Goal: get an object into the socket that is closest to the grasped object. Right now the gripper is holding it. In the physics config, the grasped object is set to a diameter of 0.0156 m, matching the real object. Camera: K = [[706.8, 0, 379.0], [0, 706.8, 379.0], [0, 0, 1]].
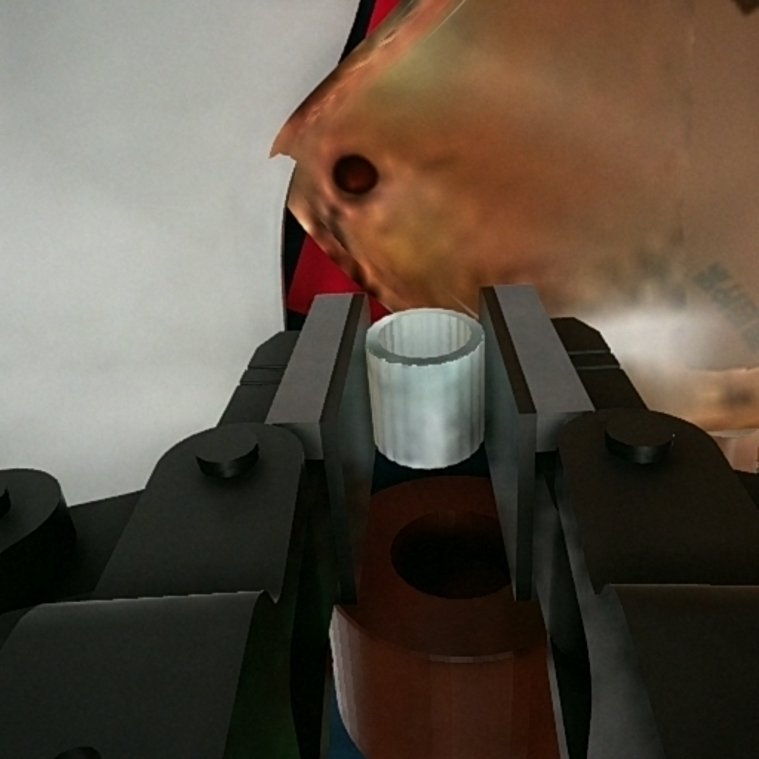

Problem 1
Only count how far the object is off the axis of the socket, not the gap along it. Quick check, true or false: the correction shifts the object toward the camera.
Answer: True
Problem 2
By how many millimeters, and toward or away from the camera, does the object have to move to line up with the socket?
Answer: 1.8 mm toward the camera.
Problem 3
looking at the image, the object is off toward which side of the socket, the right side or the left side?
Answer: the left side
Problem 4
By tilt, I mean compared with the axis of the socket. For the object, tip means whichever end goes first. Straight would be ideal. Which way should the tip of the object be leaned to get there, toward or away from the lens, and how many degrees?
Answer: Toward the lens, 6°
